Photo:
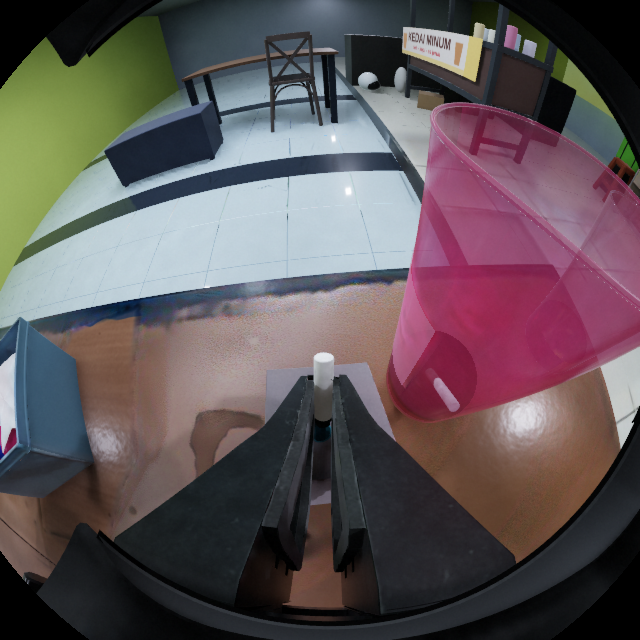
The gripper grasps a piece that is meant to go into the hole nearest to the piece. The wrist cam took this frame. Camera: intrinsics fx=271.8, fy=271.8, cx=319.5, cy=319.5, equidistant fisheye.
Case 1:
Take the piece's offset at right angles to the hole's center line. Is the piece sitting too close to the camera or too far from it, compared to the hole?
Too close

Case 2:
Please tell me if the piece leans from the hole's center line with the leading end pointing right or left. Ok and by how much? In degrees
Right, 1°

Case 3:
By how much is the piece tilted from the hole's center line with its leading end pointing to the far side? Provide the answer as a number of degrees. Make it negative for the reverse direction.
-13
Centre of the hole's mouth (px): (321, 432)
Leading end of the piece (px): (322, 426)
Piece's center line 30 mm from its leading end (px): (323, 357)
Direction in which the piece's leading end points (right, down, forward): [0.00, 0.94, 0.35]

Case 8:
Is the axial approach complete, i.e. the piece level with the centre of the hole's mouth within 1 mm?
No
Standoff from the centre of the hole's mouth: 7.0 mm
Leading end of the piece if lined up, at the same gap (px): (321, 422)
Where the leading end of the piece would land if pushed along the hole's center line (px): (322, 435)
